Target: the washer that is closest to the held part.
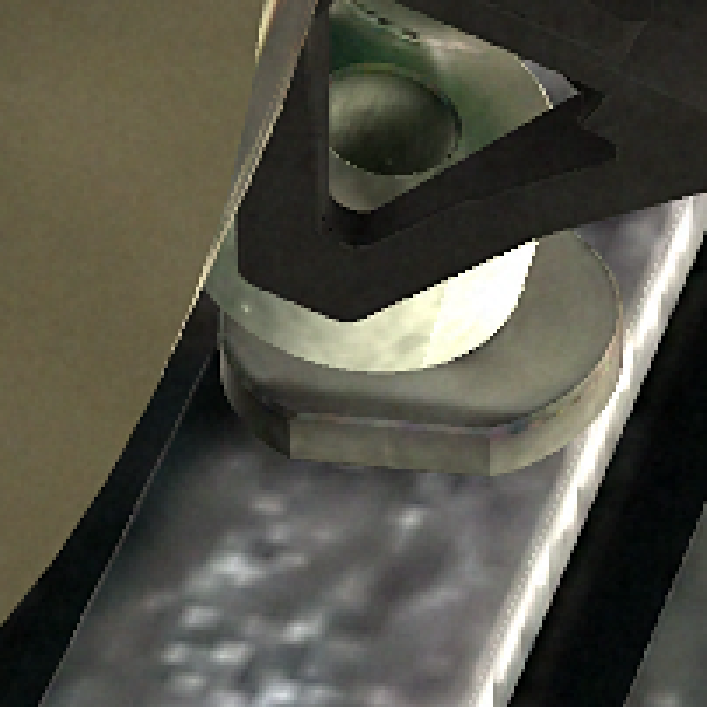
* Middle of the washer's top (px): (421, 312)
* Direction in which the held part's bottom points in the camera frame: [-0.19, 0.67, 0.71]
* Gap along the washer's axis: 8.5 mm
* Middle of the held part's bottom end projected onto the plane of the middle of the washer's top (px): (354, 299)
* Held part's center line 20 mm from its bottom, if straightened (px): (344, 101)
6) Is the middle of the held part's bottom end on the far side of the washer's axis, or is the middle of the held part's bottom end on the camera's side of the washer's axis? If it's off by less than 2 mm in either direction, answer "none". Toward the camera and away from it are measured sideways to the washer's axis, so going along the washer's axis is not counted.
Far side
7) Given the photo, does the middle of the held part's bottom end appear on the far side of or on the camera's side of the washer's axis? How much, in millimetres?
Far side, 3.0 mm
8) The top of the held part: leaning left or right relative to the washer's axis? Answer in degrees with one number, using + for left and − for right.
-13
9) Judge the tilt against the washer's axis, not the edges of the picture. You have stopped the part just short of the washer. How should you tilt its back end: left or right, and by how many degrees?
Left, 13°
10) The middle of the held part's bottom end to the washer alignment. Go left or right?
Right
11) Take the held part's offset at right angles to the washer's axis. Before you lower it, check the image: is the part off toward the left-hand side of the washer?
Yes
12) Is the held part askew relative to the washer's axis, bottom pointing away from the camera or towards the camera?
Away
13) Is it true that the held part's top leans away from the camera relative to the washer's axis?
No
